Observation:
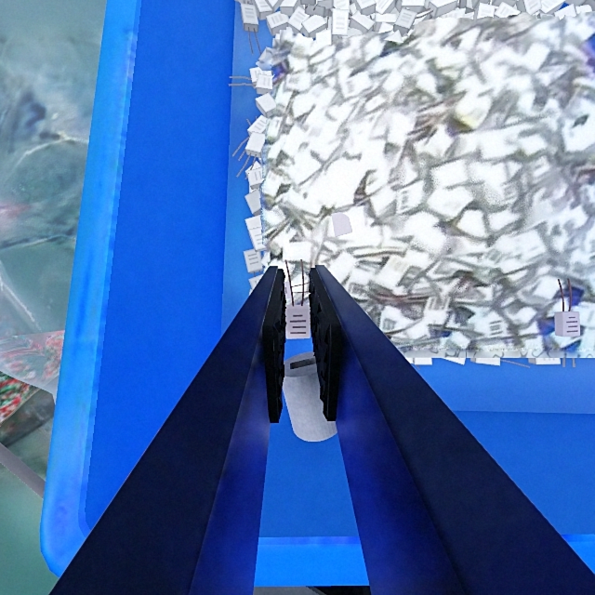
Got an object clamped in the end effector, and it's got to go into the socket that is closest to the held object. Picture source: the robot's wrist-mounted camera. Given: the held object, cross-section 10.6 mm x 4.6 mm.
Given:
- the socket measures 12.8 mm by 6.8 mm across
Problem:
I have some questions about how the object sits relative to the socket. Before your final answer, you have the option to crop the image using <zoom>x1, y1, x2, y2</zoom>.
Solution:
<zoom>190, 240, 350, 400</zoom>
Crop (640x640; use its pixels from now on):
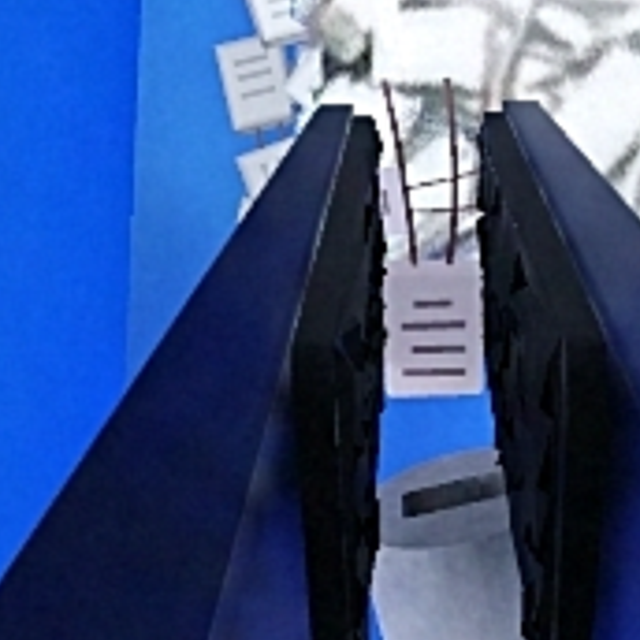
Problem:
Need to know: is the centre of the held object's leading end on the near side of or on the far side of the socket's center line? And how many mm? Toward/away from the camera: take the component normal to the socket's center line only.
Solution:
Far side, 1.7 mm
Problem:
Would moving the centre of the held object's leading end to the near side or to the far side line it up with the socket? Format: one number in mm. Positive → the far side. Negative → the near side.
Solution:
-1.7
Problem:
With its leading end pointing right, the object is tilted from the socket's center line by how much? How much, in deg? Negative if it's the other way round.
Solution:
-11
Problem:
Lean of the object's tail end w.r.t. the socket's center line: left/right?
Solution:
Right
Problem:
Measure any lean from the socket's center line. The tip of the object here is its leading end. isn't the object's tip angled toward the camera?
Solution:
no
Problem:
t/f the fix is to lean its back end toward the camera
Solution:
false
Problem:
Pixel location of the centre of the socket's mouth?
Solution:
(458, 492)
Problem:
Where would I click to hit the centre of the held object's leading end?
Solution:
(434, 387)
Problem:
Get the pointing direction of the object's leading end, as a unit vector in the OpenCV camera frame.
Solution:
[0.02, 0.94, 0.35]
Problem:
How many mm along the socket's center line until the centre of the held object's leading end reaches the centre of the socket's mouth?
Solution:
11.9 mm
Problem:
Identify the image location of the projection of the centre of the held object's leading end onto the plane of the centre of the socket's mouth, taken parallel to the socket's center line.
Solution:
(458, 486)
